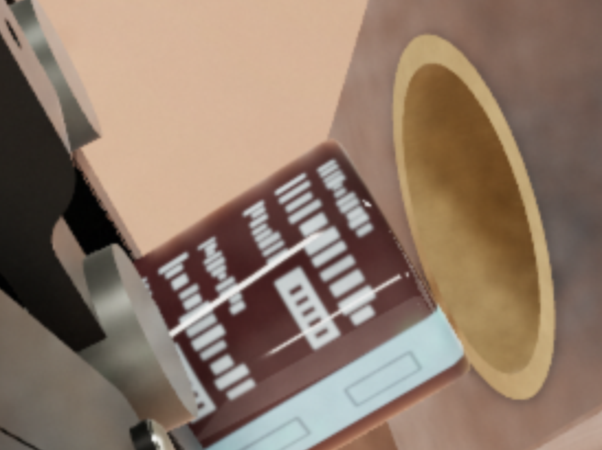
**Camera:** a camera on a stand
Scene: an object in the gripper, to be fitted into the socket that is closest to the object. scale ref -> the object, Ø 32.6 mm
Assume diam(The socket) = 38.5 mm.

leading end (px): (406, 251)
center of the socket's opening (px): (465, 222)
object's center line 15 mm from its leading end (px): (298, 317)
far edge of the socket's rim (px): (420, 237)
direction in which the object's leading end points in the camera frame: [0.84, -0.50, -0.21]
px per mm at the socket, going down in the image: 8.3
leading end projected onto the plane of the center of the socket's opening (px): (471, 230)
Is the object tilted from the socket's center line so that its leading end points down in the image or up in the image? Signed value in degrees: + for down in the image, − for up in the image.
-14
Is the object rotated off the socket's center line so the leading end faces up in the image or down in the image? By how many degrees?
14 deg up
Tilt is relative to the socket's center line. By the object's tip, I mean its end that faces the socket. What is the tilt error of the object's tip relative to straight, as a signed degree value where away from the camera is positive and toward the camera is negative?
-16°
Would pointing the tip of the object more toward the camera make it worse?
Yes
